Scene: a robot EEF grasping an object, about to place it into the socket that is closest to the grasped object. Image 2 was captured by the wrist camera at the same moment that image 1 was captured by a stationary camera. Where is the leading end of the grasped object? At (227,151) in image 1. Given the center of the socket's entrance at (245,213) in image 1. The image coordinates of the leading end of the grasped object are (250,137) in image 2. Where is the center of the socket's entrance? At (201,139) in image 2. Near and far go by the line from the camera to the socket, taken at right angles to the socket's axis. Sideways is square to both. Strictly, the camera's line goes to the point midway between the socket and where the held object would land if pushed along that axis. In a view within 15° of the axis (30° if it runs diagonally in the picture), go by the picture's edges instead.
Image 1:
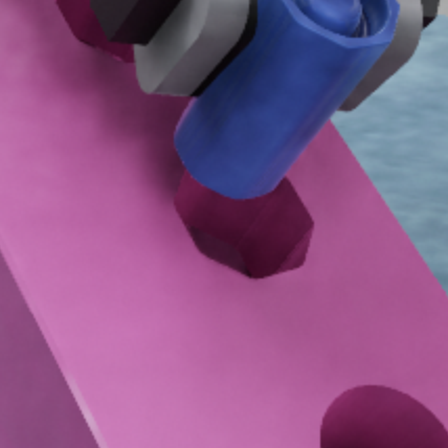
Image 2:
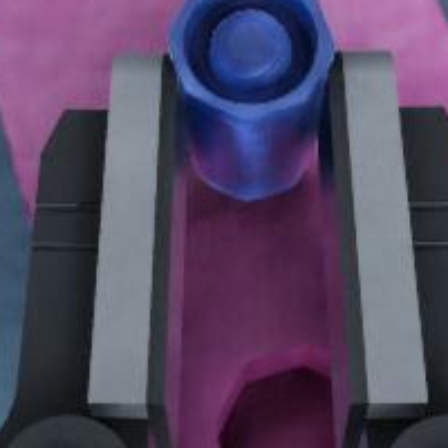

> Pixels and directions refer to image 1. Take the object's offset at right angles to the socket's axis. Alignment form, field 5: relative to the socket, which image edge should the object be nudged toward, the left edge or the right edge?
Right edge
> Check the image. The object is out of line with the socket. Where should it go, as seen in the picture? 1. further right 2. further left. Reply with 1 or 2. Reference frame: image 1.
1
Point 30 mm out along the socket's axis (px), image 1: (343,75)
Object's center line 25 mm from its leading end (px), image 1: (312,27)
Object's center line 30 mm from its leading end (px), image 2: (250,43)
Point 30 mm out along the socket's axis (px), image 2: (195,55)
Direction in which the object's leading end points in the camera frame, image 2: [0.05, 0.41, 0.91]
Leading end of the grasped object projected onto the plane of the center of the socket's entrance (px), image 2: (249,161)
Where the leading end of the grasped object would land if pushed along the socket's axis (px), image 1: (200,193)
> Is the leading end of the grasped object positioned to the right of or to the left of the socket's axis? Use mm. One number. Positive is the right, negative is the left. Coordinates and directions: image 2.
6.1
